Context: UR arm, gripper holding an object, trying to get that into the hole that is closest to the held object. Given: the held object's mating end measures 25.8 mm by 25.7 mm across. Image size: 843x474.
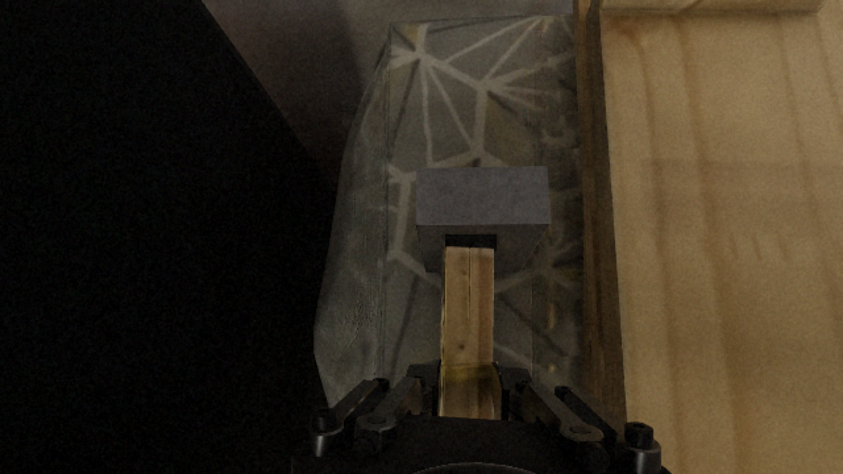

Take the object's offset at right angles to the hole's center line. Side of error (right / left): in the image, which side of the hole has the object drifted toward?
Left
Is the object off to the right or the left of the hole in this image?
The left
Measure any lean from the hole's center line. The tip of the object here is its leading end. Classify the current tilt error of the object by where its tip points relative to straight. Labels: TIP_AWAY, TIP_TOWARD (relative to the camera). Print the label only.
TIP_TOWARD
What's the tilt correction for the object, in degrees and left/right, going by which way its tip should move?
2° left
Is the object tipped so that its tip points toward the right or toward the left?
Its tip points toward the right.
